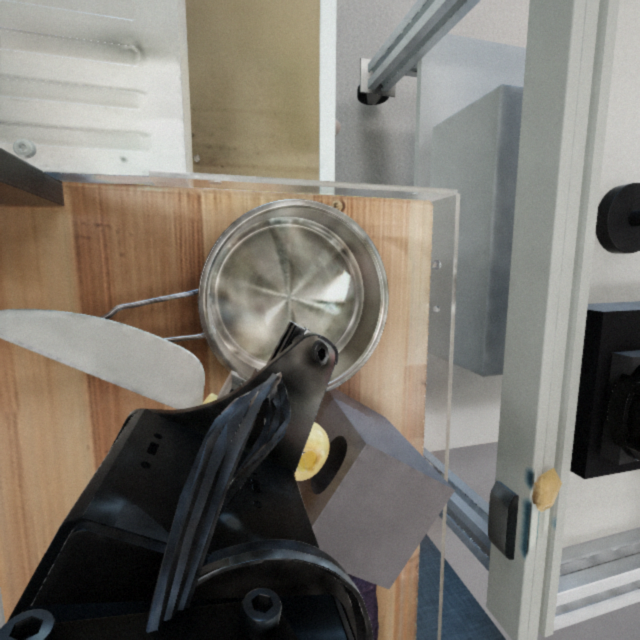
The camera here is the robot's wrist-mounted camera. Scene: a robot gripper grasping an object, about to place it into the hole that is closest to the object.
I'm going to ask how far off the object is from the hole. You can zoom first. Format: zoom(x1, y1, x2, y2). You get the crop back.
zoom(70, 290, 340, 560)
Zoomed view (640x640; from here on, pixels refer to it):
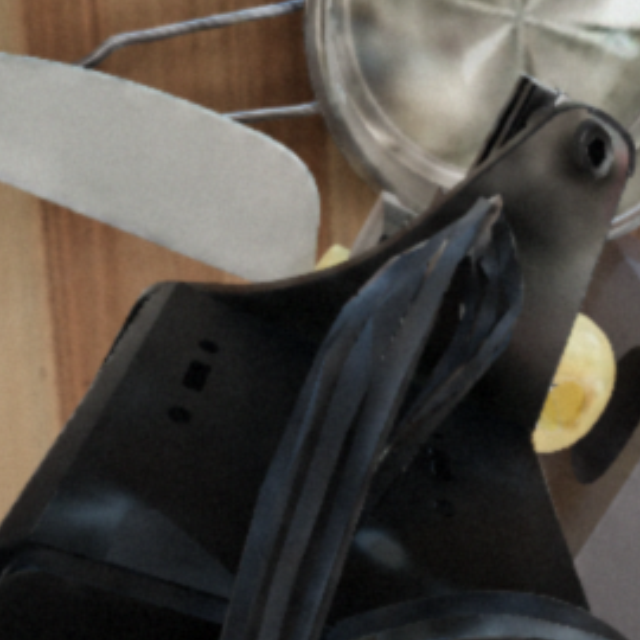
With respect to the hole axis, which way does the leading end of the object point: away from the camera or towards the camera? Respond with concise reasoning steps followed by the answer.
If it were straight, the object would be seen about 61° from end-on
It's seen about 68° from end-on
Its tail end leans 68 - 61 = 7° away from the camera, so its leading end points towards the camera
Answer: Towards
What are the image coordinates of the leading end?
(602,404)
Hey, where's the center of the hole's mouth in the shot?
(612,413)
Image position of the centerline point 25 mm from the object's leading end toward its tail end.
(485,348)
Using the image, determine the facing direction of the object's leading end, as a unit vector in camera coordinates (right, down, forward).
[0.85, 0.49, 0.21]
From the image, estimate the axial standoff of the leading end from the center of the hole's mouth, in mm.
3.0
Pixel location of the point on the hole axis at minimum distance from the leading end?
(600,406)
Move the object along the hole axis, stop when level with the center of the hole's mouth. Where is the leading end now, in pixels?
(615,410)
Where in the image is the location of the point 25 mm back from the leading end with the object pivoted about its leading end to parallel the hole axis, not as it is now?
(490,348)
